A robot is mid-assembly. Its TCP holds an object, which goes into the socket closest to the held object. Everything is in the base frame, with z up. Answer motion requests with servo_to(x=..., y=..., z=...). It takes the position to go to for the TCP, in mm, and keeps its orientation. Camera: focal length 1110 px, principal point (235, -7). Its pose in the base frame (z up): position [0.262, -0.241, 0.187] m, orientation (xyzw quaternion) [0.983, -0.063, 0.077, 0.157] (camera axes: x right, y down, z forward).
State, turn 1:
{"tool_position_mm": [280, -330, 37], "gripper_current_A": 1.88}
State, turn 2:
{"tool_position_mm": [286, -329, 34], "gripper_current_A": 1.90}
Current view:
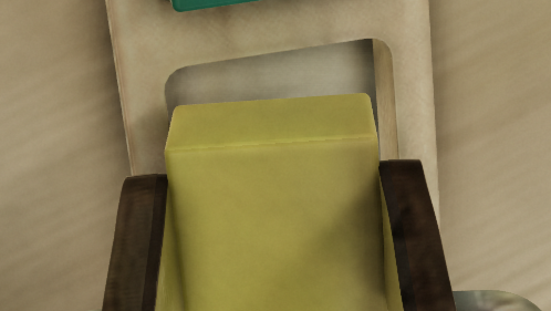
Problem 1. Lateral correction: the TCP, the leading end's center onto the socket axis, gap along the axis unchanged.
servo_to(x=290, y=-329, z=34)

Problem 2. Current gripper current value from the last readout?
1.90 A

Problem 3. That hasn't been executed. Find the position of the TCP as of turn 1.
[280, -330, 37]
